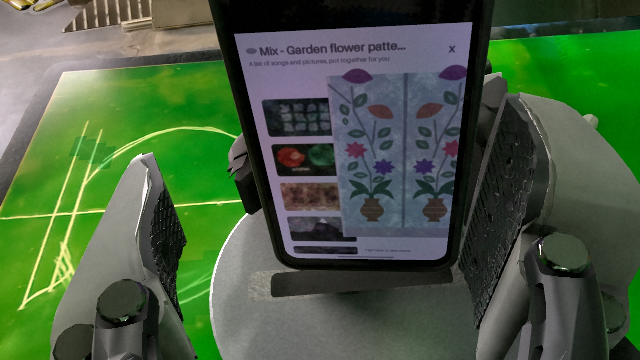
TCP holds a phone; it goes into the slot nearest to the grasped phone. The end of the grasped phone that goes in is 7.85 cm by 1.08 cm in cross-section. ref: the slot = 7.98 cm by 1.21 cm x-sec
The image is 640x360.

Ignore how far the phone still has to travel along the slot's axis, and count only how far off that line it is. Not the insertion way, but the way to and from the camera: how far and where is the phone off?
6.2 mm too far from the camera
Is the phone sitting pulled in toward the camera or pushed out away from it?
Pushed out away from the camera, 6.2 mm.
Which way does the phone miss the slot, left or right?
right
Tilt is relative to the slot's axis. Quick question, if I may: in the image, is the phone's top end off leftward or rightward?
It is off 3° leftward.
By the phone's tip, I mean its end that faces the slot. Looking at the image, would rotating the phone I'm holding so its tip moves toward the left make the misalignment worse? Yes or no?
No
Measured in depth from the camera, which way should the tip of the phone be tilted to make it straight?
Away from the camera
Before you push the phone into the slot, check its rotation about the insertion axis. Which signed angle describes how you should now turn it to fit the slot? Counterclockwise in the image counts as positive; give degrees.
+9°
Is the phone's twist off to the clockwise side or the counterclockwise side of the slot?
clockwise
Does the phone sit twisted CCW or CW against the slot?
It sits twisted 9° CW.
